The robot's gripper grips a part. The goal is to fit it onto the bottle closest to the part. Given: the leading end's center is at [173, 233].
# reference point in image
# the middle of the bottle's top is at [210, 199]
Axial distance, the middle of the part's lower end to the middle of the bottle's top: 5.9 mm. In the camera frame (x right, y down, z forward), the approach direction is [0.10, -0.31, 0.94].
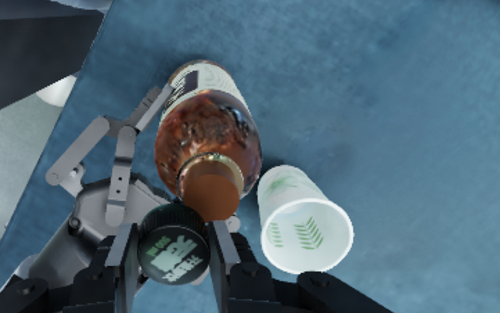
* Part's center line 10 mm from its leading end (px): [173, 247]
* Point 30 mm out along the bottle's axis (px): [212, 242]
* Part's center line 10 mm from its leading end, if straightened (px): [171, 247]
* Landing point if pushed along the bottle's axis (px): [174, 225]

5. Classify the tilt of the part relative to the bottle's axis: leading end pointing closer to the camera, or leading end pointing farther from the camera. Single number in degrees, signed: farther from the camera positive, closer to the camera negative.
2

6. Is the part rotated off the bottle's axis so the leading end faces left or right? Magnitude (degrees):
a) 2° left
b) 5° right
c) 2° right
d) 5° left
d

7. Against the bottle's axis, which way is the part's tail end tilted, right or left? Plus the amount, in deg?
5° right

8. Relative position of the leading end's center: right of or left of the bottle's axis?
Left

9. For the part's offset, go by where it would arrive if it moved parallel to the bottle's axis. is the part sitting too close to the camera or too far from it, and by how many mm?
too far from the camera, 15.2 mm
